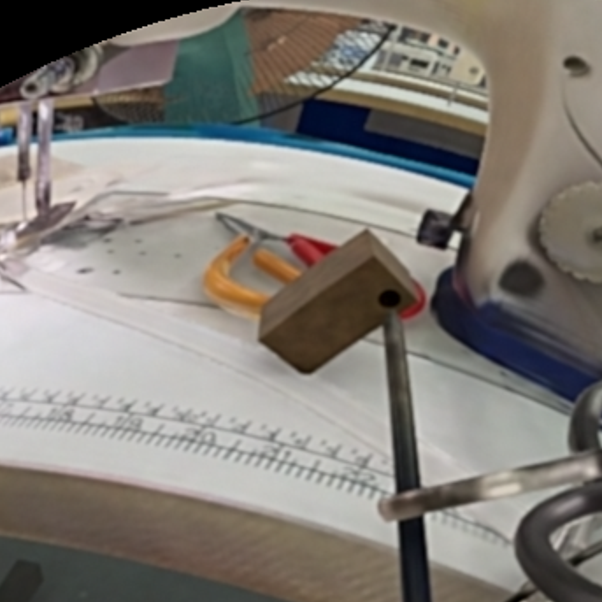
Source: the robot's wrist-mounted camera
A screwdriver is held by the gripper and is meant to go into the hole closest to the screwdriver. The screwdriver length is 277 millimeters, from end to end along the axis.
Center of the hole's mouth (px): (389, 299)
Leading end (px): (391, 310)
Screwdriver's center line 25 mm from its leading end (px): (393, 346)
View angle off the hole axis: 24°
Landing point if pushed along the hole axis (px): (390, 307)
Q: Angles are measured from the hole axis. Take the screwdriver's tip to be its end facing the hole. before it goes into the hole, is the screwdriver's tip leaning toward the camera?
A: yes
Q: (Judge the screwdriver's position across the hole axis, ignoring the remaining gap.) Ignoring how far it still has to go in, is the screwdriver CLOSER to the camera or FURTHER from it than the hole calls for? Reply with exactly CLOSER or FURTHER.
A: FURTHER
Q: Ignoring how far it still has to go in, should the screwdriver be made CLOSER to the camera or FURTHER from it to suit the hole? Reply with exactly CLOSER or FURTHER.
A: CLOSER
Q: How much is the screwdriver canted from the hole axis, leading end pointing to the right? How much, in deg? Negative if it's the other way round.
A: 4
